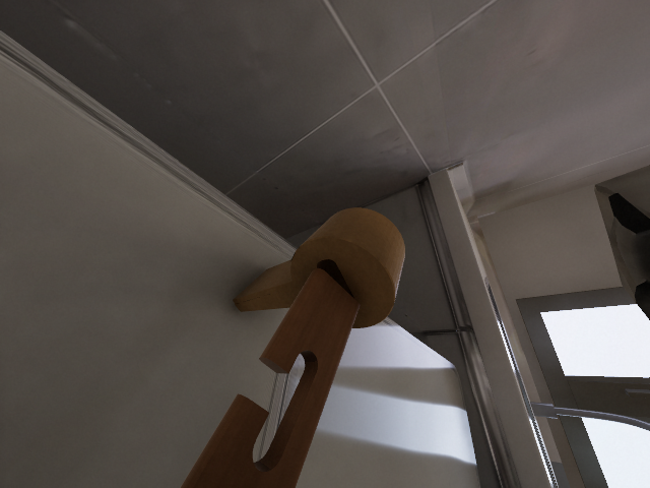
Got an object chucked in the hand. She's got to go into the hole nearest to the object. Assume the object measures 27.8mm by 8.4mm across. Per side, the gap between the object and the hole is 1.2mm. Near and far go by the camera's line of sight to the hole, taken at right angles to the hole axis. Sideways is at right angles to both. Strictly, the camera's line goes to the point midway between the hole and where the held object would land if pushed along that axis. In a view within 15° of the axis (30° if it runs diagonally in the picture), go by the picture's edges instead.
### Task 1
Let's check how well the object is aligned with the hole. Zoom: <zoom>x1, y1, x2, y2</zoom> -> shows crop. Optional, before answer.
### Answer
<zoom>160, 178, 470, 488</zoom>
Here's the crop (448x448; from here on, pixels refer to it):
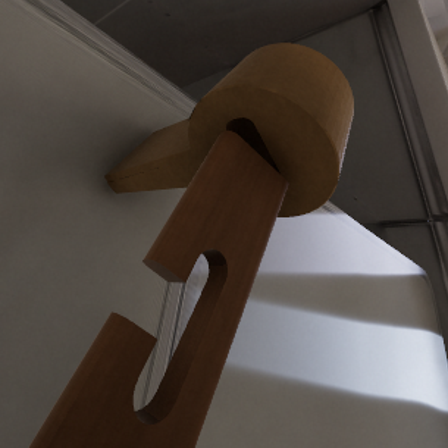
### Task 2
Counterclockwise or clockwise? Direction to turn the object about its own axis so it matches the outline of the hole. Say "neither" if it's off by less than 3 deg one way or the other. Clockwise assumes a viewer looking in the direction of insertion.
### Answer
Clockwise
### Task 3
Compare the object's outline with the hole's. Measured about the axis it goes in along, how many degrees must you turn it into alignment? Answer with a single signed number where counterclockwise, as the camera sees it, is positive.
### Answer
-14 degrees
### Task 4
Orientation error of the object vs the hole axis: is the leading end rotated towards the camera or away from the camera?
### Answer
Towards
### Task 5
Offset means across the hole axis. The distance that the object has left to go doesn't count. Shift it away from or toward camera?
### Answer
Away
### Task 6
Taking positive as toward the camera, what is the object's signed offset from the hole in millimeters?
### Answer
+2 mm
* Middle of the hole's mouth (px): [256, 157]
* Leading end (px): [254, 161]
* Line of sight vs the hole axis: 44 deg
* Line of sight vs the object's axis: 56 deg
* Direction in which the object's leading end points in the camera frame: [0.39, -0.62, 0.68]
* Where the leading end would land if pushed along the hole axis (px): [258, 154]
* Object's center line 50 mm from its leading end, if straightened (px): [161, 318]
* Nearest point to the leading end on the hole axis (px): [252, 164]
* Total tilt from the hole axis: 12 deg
